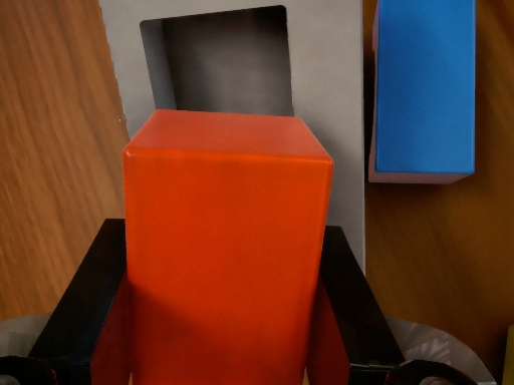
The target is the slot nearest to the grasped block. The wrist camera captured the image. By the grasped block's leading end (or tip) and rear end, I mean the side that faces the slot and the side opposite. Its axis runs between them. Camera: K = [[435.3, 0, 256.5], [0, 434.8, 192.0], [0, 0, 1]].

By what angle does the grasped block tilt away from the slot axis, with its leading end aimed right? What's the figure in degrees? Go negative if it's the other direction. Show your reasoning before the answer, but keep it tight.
Leading end at (223, 246)
20 mm back along its center line: (221, 299)
If it were straight, that would be at (209, 302)
The difference has a component of 10.5 px right
At about 5.55 px/mm, that's 10.5 / 5.55 = 1.9 mm
Its rear end leans asin(1.9 / 20) = 5° that way, so its leading end points left
=> -5
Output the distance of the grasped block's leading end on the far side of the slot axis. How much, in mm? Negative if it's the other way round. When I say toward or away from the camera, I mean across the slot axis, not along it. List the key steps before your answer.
Leading end at (223, 246), slot at (230, 156)
Gap along the axis ≈ 9.8 mm
Pushed straight in, it lands at (228, 225)
Its miss has a component of 67.8 px away from the camera
Scale that way ≈ 3.88 px/mm
Offset = 67.8 / 3.88 = 17.5 mm
=> 17.5
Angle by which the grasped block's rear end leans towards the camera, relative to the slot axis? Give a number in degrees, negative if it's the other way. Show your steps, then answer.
If it were straight, the grasped block would be seen about 31° from end-on
It's seen about 28° from end-on
Its rear end leans 31 - 28 = 3° towards the camera, so its leading end points away from the camera
=> 3
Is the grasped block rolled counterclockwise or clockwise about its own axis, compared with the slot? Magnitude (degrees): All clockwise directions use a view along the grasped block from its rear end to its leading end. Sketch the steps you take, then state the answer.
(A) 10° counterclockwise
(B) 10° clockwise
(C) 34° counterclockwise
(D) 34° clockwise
Across its leading end, its midline runs from (156, 243) to (288, 248)
Matched to the slot, that would run from (157, 254) to (288, 238)
So it's rolled about 10° clockwise
=> B
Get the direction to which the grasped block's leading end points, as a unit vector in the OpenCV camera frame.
[-0.06, -0.36, 0.93]
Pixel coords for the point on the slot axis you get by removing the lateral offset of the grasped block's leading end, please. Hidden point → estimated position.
(225, 171)
